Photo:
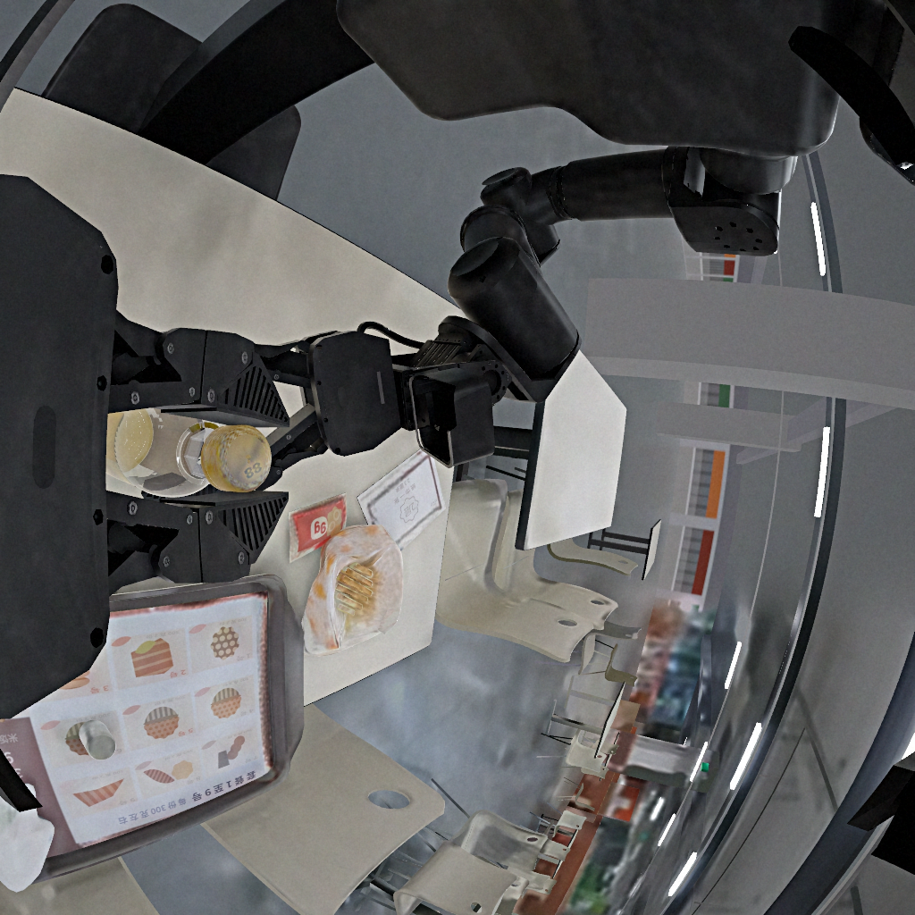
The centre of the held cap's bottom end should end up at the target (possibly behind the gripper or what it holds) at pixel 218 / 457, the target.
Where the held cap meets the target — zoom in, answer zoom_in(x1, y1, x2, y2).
zoom_in(190, 410, 300, 520)
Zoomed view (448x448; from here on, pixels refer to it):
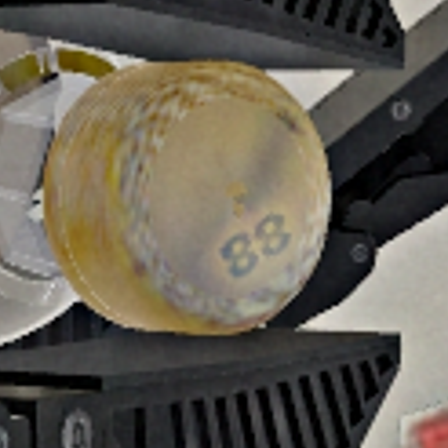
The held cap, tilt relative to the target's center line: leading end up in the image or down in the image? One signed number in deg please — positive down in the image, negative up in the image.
+5
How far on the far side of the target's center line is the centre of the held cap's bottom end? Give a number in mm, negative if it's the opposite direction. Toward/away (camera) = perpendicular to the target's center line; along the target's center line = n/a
+2
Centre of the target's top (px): [112, 191]
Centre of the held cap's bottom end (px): [152, 196]
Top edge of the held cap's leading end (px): [171, 65]
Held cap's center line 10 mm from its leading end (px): [198, 197]
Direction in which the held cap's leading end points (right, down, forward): [-0.88, -0.01, 0.48]
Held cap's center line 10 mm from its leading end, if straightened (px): [196, 204]
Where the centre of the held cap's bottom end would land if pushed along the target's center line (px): [129, 191]
